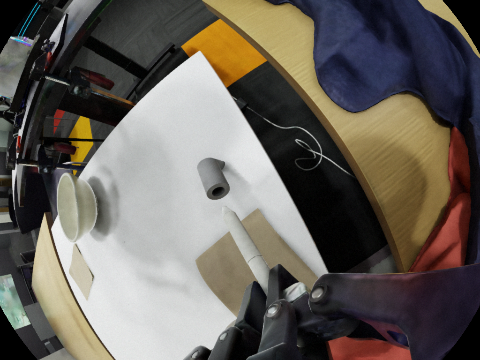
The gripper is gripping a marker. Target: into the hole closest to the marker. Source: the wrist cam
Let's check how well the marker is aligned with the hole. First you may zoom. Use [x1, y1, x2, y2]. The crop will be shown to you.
[150, 170, 260, 280]
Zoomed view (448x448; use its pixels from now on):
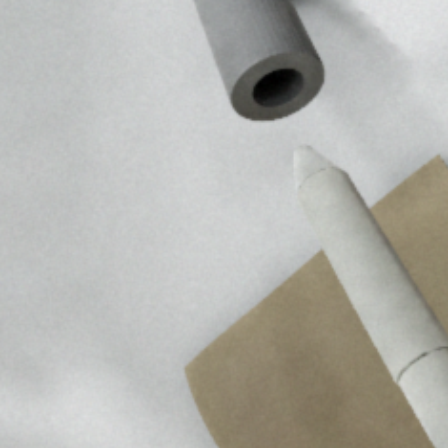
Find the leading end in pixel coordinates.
(302, 149)
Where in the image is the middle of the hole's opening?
(278, 88)
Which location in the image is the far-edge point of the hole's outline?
(285, 103)
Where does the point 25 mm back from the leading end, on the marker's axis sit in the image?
(354, 243)
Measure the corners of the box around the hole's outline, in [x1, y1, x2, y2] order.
[252, 68, 304, 106]
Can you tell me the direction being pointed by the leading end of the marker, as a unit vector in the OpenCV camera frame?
[-0.42, -0.54, 0.73]
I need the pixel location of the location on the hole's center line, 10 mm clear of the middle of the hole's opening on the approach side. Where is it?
(293, 121)
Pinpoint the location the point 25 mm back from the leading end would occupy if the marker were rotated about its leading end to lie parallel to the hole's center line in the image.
(350, 257)
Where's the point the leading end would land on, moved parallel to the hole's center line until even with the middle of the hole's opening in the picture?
(265, 65)
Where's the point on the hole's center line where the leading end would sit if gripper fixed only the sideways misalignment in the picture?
(315, 170)
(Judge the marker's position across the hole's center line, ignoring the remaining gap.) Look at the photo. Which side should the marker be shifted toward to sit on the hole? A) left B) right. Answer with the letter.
B
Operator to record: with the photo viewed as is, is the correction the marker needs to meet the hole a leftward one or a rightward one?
Rightward
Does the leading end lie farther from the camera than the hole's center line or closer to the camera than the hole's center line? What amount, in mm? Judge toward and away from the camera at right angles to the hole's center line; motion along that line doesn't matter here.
8.7 mm closer
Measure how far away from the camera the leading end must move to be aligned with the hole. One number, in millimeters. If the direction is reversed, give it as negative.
8.7
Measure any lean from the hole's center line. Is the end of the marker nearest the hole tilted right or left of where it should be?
left
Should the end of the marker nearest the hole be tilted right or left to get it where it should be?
right
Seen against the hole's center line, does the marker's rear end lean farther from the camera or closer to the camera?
closer
